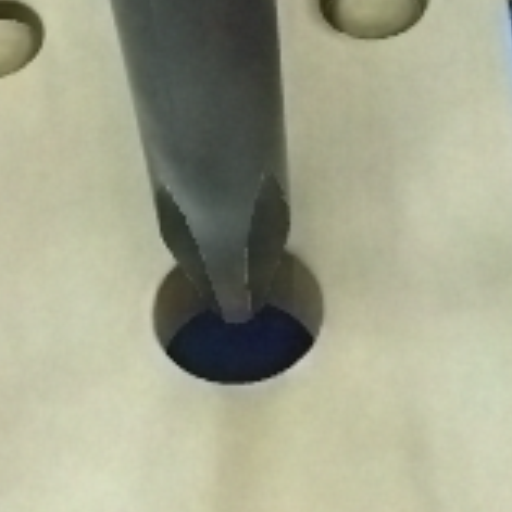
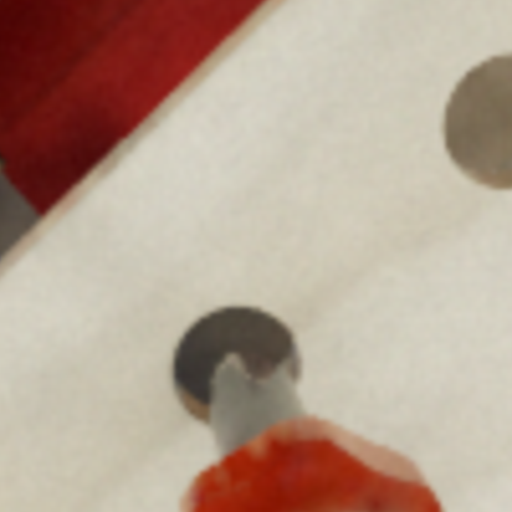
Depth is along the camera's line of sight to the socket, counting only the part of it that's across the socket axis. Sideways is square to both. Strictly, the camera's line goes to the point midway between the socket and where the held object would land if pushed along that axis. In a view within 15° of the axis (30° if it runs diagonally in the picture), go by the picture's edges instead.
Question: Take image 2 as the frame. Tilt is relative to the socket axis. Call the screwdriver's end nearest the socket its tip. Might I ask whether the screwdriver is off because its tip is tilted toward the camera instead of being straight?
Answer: Yes

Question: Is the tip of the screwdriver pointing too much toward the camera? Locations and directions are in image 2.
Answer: Yes

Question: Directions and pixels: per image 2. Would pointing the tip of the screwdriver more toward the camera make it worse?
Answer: Yes
